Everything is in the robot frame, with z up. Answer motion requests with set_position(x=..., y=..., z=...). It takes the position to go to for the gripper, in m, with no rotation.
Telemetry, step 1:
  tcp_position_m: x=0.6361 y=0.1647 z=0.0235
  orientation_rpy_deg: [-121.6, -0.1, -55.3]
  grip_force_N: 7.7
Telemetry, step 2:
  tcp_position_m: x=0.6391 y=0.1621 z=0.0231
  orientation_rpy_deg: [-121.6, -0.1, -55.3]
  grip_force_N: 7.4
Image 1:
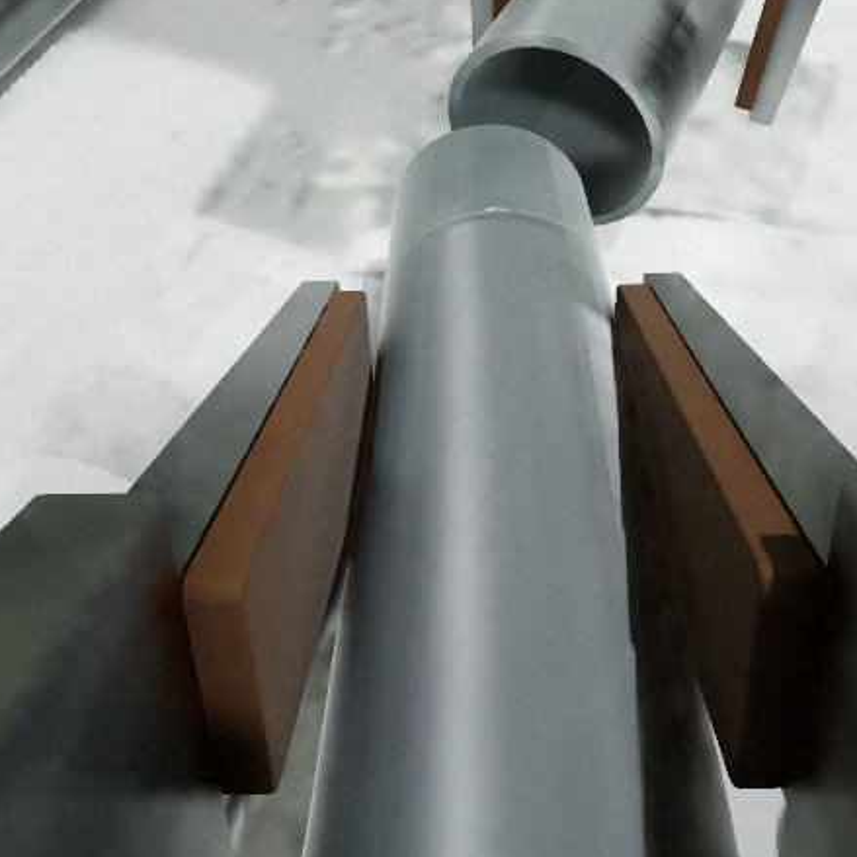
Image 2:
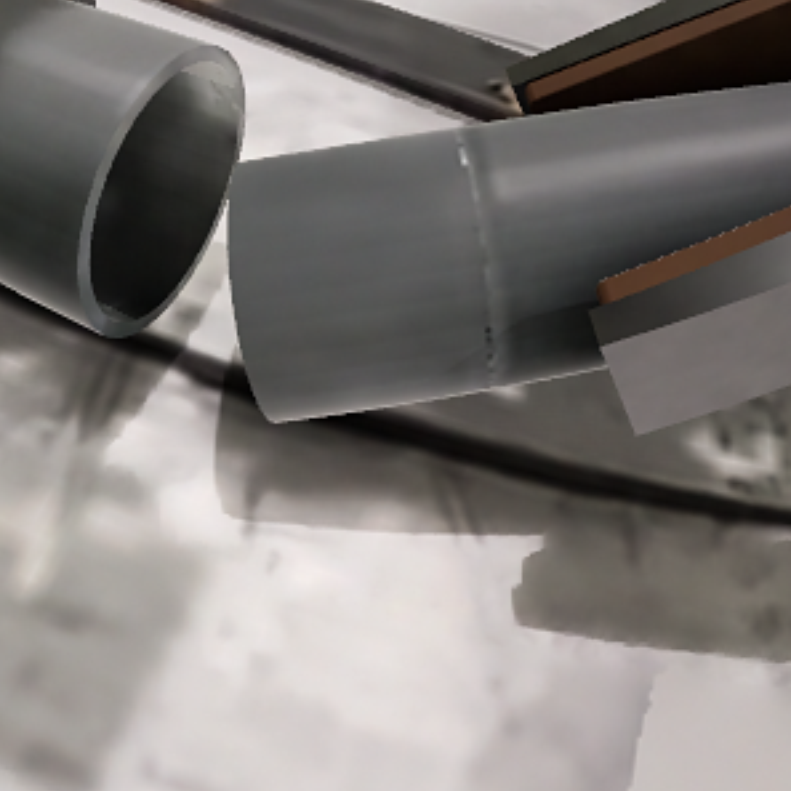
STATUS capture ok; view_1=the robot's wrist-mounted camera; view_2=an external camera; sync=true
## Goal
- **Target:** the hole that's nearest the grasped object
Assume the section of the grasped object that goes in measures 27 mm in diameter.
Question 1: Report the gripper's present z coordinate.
0.0231
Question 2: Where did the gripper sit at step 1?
x=0.6361 y=0.1647 z=0.0235
